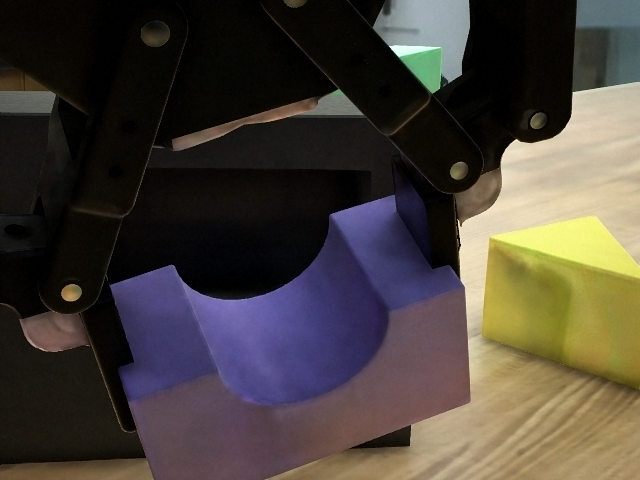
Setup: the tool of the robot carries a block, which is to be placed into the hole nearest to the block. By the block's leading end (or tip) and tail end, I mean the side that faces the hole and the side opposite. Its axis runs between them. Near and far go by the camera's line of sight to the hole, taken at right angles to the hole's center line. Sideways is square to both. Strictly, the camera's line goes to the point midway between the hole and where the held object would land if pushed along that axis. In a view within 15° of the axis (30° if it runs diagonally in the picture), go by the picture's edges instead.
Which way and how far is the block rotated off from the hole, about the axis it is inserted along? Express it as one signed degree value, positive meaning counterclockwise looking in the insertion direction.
+15°
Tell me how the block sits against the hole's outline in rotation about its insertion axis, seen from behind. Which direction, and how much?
Counterclockwise, 15 degrees
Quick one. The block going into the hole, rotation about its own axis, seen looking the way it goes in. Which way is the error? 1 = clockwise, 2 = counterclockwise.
2
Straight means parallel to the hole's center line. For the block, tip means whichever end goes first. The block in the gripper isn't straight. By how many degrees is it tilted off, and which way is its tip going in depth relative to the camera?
25°, tip toward the camera
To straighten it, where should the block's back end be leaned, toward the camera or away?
It should be leaned toward the camera.
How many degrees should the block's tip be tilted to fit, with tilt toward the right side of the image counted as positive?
2°
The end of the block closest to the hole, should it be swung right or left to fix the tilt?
It should be swung right.
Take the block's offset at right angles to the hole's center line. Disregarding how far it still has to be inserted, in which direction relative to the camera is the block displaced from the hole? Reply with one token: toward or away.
away
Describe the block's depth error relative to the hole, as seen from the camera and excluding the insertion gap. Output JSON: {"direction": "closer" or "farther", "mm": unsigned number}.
{"direction": "farther", "mm": 3.7}
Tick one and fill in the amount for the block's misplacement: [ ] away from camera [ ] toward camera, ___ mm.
Away from camera, 3.7 mm
